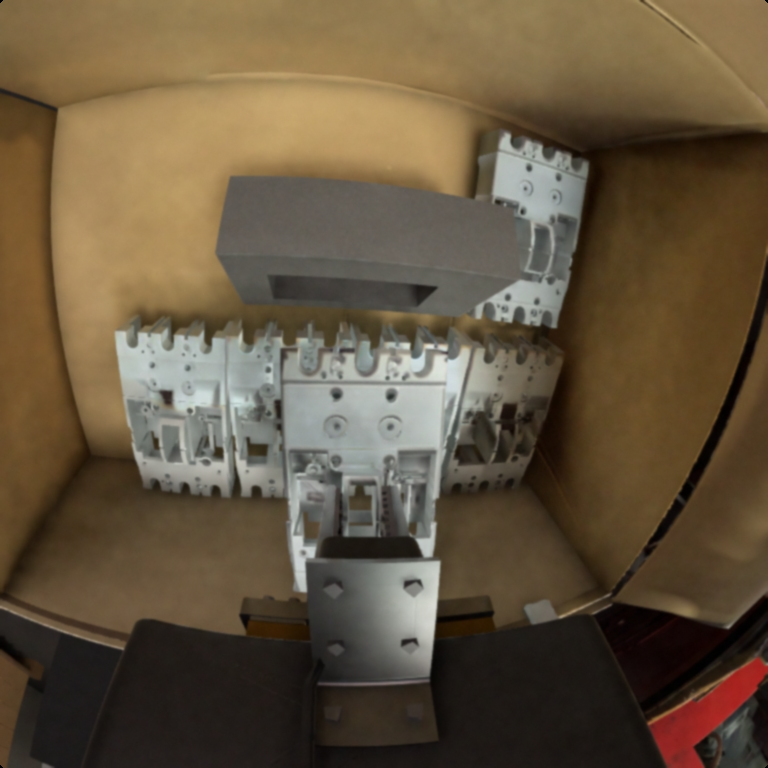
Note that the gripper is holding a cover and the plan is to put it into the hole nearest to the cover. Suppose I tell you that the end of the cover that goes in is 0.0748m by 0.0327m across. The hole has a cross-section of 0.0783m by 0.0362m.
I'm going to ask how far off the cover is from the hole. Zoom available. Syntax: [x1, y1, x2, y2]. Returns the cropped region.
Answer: [190, 220, 590, 620]
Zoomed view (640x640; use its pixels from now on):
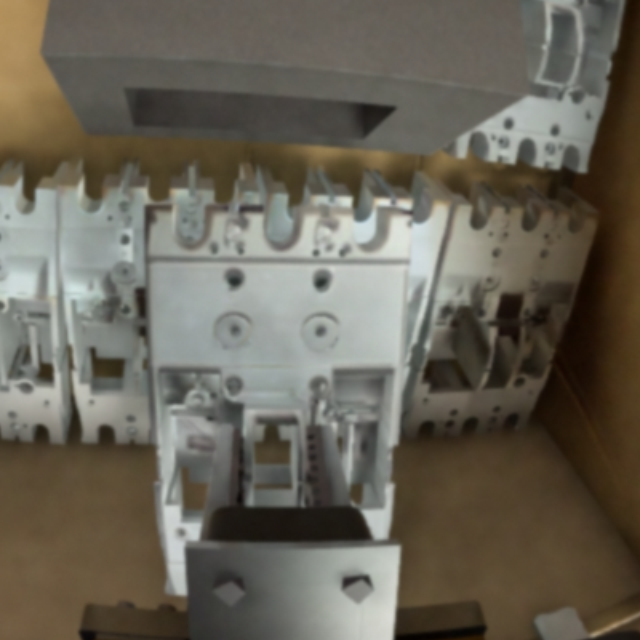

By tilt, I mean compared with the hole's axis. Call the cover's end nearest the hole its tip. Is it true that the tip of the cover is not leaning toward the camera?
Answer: No

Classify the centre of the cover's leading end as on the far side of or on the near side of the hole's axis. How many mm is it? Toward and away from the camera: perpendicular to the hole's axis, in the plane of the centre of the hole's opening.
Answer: 2.5 mm to the far side

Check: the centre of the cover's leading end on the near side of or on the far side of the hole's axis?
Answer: Far side

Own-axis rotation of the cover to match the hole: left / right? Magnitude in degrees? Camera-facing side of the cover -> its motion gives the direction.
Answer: 7 degrees right

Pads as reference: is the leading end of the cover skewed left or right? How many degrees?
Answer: 0 degrees

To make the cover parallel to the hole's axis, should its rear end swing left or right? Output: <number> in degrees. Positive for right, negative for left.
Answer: 0

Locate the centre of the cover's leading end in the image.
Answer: [278, 204]

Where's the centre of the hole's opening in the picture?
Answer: [256, 114]

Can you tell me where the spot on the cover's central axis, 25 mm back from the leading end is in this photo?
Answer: [276, 286]

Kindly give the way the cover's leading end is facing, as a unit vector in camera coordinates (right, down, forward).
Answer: [0.03, -0.99, -0.13]

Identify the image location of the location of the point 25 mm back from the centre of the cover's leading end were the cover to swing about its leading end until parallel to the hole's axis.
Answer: [276, 287]

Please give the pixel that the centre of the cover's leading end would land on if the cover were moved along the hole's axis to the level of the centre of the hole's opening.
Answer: [280, 117]
